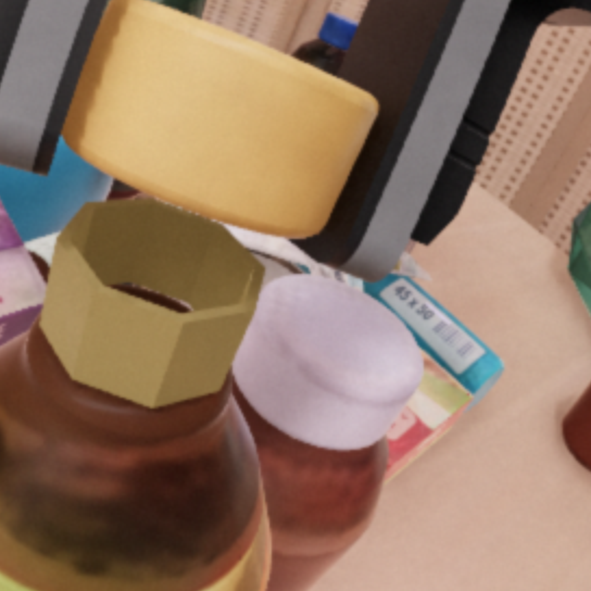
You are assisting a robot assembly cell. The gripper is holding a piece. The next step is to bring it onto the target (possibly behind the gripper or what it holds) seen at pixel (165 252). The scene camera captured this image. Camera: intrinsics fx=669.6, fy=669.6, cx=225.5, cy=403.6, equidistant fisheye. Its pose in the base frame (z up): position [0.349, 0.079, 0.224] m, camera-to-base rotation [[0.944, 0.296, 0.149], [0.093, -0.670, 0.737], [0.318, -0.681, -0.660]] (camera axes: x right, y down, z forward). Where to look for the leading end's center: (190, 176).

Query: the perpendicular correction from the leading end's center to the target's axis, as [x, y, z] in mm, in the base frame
[0.1, -0.4, 0.0]

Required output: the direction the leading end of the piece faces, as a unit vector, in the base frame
[-0.06, -0.21, -0.98]

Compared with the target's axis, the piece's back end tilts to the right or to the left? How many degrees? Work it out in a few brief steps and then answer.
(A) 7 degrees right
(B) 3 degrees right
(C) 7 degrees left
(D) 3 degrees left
Leading end at (190, 176)
10 mm back along its center line: (226, 93)
If it were straight, that would be at (219, 95)
The difference has a component of 6.1 px to the right
At about 9.59 px/mm, that's 6.1 / 9.59 = 0.6 mm
Its back end leans asin(0.6 / 10) = 3° that way, so its leading end points to the left
Final answer: B

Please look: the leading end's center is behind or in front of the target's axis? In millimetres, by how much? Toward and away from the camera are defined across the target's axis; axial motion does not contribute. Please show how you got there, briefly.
Leading end at (190, 176), target at (165, 252)
Gap along the axis ≈ 10.0 mm
Pushed straight on, it lands at (165, 250)
Its miss has a component of 1.7 px away from the viewer
Scale that way ≈ 4.37 px/mm
Offset = 1.7 / 4.37 = 0.4 mm
Final answer: 0.4 mm behind

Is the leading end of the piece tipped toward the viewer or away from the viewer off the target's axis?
toward

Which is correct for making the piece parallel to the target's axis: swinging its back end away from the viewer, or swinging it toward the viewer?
toward
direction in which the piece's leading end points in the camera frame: [-0.39, 0.79, 0.48]
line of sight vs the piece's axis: 78 degrees
